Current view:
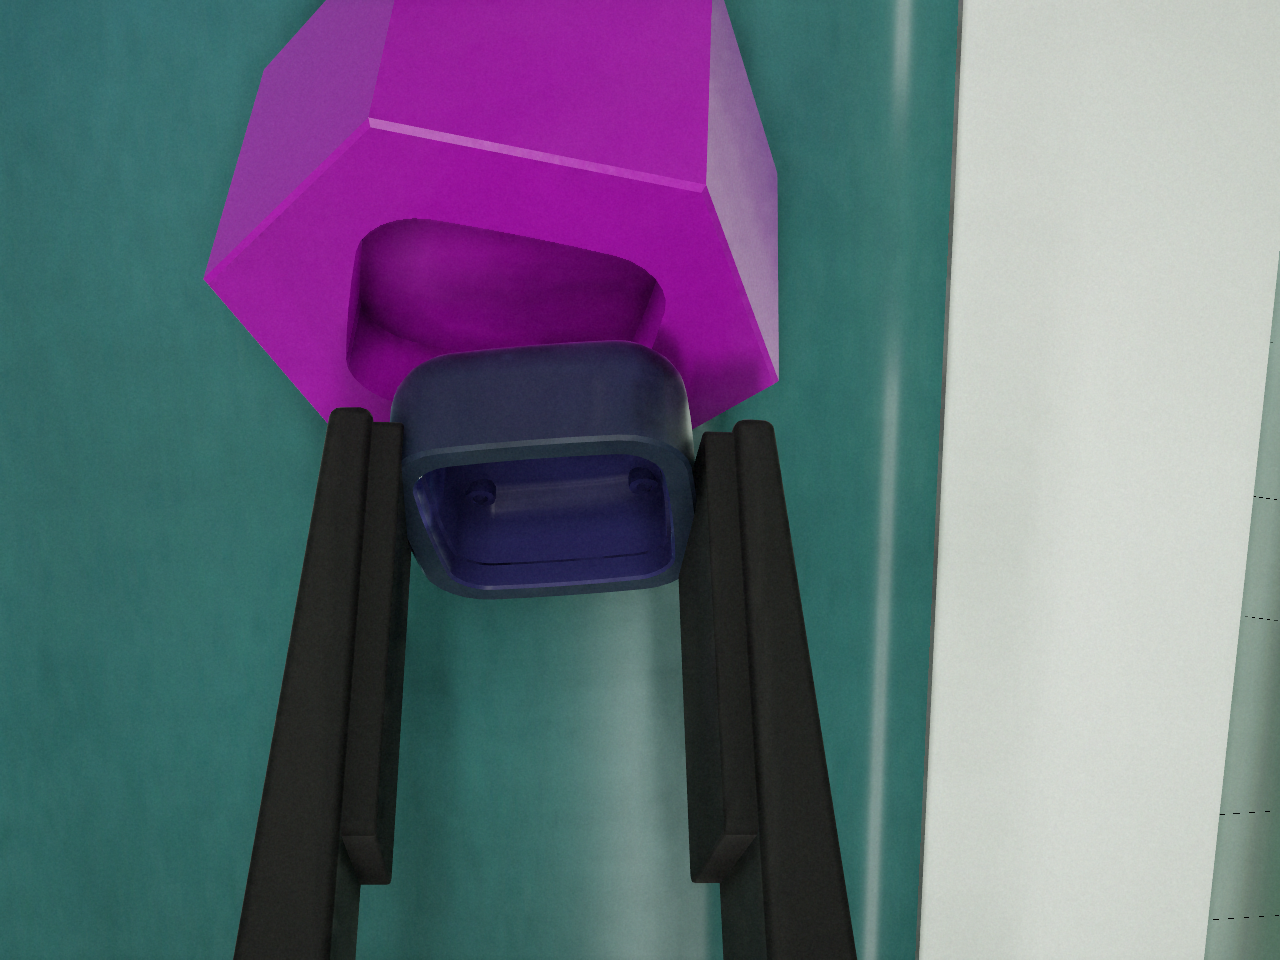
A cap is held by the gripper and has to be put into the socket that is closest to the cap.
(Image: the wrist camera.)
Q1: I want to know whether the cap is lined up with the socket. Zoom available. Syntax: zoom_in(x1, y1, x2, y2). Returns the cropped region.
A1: zoom_in(140, 10, 880, 750)
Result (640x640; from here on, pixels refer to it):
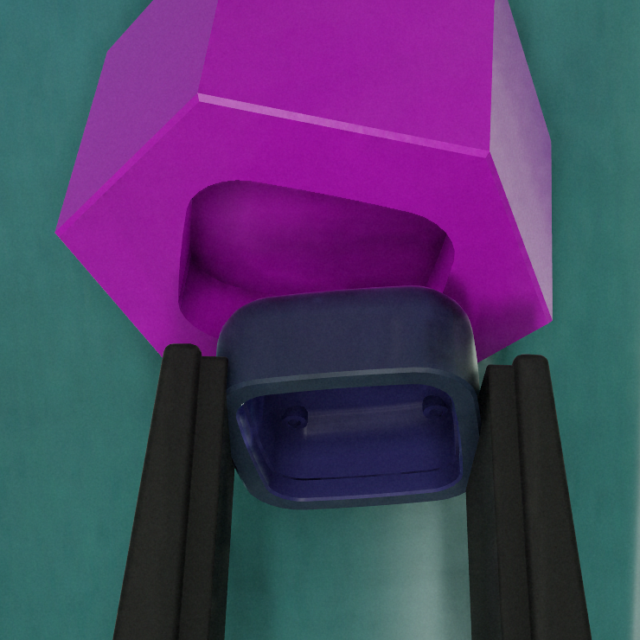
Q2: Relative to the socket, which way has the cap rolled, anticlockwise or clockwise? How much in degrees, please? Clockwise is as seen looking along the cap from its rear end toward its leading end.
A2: Anticlockwise, 18°
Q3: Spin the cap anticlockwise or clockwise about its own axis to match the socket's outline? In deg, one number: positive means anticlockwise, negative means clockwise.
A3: -18
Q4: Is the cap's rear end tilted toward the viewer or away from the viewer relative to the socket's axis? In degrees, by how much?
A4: Toward, 1°
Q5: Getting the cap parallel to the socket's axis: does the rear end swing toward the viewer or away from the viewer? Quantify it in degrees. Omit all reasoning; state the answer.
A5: Away, 1°
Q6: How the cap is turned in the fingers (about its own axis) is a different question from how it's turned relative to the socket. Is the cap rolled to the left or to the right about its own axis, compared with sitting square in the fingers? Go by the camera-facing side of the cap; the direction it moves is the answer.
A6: Left
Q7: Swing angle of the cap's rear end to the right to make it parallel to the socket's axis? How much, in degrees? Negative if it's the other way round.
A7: -5
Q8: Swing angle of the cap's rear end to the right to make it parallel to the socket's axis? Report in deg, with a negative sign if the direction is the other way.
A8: -5
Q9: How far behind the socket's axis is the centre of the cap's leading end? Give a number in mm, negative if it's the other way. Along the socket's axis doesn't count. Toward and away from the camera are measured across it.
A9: 8
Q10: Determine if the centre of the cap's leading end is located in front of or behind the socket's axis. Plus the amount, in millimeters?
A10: Behind, 8 mm
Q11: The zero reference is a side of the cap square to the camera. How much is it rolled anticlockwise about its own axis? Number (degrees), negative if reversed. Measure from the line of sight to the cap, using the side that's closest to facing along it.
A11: 9
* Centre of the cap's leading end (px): (355, 345)
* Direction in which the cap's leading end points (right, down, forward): [-0.03, -0.84, 0.54]
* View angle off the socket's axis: 52°
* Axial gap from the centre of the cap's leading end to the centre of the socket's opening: 3 mm
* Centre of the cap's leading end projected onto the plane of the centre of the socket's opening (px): (356, 327)
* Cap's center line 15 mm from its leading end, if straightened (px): (344, 445)
